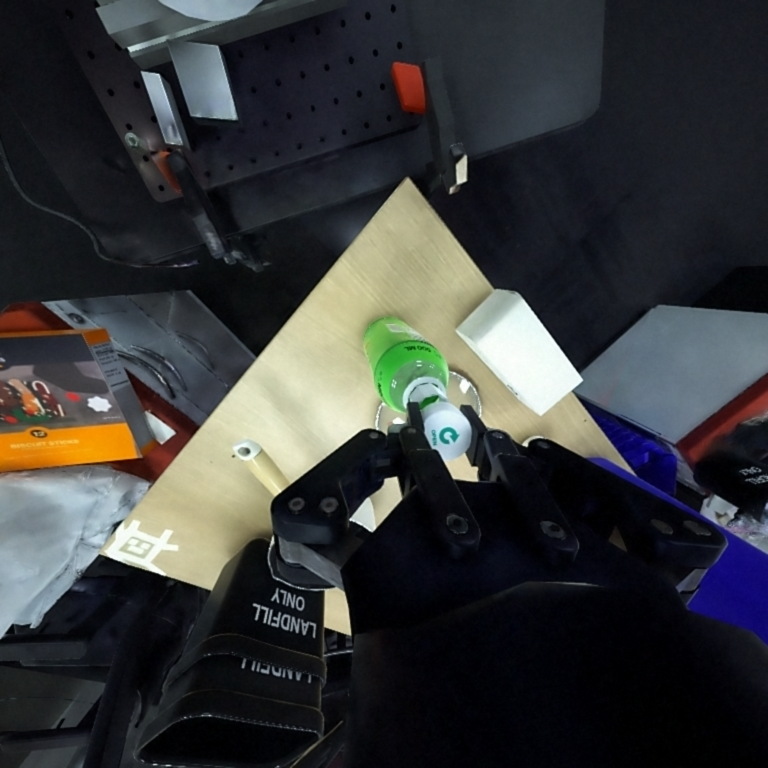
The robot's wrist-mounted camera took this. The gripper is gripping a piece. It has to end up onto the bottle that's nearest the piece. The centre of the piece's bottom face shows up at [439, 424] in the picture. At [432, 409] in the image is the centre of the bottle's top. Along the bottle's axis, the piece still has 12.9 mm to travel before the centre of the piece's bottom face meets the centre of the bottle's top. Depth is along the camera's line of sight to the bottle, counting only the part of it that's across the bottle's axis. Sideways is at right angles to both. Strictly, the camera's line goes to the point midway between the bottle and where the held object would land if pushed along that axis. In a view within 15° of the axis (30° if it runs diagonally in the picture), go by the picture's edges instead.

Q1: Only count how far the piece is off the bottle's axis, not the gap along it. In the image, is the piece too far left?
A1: Yes
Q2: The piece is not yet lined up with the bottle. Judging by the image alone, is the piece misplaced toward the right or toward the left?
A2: Toward the left
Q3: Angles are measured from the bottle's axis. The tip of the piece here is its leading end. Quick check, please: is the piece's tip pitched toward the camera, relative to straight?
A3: No
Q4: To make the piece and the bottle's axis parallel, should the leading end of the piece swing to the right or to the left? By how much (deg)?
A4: left, 1°
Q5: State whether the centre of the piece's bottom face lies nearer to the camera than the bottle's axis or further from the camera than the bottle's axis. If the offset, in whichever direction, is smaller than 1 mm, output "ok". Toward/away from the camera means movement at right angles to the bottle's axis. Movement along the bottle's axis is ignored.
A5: further
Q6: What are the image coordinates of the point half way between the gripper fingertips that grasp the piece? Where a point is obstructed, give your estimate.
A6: [437, 416]
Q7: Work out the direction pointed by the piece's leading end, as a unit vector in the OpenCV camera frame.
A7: [0.03, -0.15, 0.99]
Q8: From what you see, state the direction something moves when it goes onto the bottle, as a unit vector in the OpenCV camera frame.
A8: [-0.14, -0.38, 0.91]
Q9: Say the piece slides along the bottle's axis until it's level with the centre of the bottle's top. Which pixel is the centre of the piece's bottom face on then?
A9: [432, 414]
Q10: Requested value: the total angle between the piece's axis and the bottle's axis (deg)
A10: 17°
